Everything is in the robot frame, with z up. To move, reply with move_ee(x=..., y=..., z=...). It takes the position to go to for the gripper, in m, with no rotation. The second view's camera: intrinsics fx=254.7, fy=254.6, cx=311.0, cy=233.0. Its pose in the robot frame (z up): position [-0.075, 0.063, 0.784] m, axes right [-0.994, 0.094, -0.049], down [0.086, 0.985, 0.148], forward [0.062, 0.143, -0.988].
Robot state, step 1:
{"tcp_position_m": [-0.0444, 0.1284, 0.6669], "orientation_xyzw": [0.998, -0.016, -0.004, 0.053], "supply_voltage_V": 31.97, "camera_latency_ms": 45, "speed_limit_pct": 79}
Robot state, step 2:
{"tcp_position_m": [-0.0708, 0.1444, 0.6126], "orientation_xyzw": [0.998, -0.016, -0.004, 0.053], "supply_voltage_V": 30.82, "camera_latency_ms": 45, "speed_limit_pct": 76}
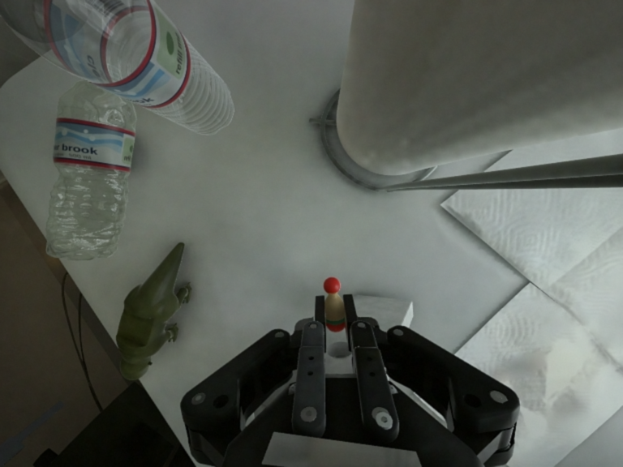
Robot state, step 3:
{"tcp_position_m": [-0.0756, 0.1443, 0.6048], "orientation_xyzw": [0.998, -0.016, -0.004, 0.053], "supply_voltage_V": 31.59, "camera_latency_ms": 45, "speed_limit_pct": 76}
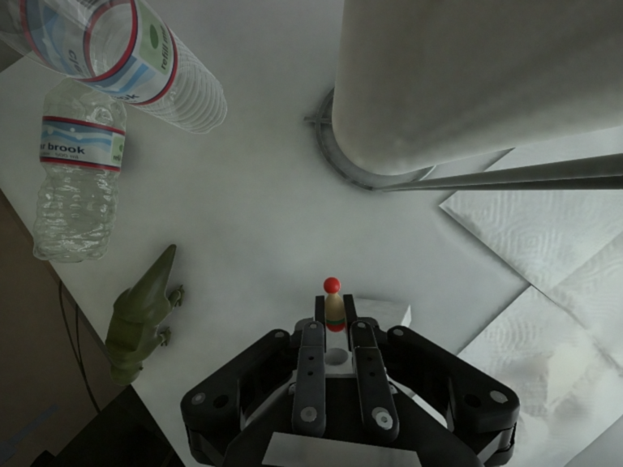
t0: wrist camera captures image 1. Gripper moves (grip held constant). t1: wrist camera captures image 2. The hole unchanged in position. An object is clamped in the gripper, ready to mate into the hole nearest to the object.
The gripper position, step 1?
[-0.0444, 0.1284, 0.6669]
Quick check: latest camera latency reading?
45 ms
